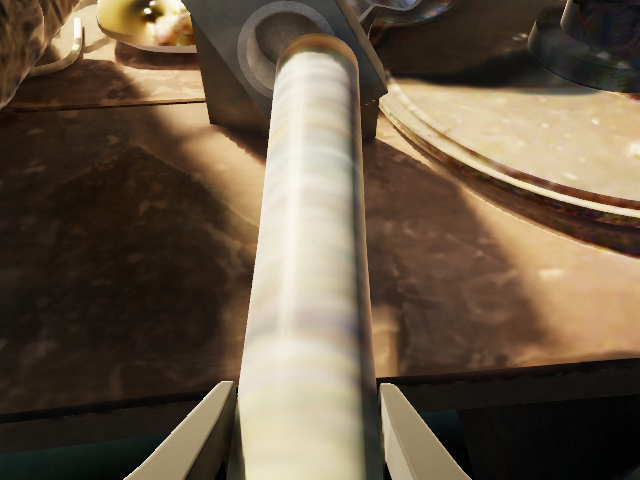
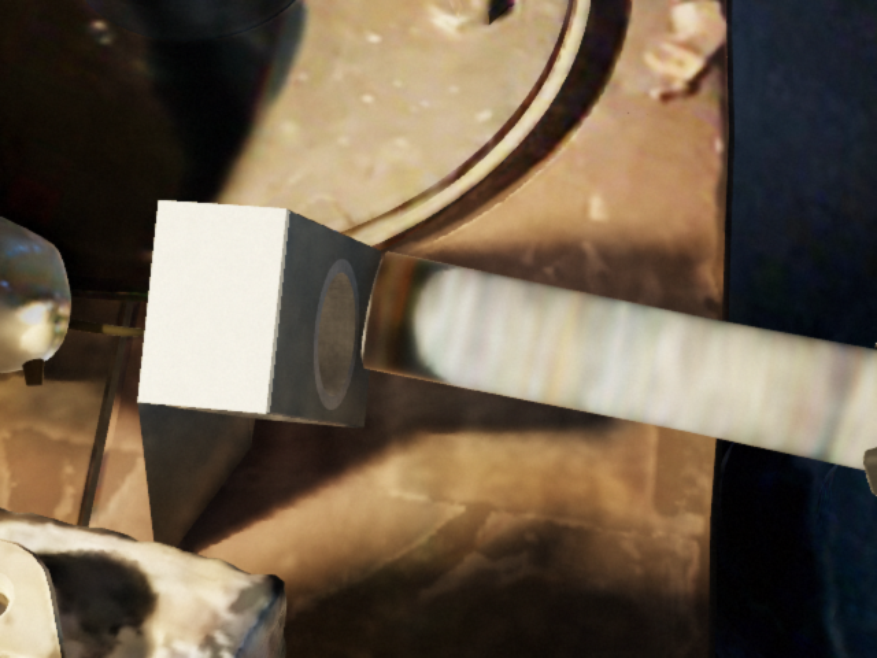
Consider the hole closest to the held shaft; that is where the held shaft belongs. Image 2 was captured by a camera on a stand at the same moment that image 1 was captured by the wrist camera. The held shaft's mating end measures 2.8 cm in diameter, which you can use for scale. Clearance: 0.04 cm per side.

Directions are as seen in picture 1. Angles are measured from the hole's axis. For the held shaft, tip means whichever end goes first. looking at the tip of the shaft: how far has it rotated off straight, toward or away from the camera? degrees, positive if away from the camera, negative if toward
-12°
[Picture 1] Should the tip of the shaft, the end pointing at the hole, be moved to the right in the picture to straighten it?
Yes
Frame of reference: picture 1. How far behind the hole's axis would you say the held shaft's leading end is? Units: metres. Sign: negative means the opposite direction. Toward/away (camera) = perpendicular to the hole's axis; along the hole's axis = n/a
0.0017
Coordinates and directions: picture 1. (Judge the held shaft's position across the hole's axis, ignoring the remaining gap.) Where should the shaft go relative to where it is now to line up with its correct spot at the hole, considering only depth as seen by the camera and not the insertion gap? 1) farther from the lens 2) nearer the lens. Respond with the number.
2
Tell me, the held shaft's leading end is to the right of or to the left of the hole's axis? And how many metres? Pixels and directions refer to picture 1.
0.0108 m right
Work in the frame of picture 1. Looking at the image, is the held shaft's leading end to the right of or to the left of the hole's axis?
right
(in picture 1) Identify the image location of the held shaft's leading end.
(317, 69)
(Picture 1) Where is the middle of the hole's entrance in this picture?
(287, 54)
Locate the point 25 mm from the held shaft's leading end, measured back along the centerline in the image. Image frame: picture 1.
(316, 114)
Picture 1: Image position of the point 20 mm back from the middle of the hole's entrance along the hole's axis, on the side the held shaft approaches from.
(283, 75)
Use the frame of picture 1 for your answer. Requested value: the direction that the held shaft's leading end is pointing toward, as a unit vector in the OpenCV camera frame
[0.01, -0.76, 0.65]
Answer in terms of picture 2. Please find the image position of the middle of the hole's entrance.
(337, 334)
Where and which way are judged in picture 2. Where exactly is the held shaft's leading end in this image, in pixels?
(372, 309)
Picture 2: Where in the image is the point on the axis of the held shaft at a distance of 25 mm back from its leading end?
(476, 330)
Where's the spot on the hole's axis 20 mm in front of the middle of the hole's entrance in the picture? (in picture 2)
(420, 341)
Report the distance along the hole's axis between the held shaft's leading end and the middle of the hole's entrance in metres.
0.0055 m
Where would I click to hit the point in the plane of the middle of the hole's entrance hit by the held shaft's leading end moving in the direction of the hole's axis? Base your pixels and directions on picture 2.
(350, 307)
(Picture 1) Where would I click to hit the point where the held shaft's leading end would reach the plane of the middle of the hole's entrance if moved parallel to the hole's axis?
(317, 64)
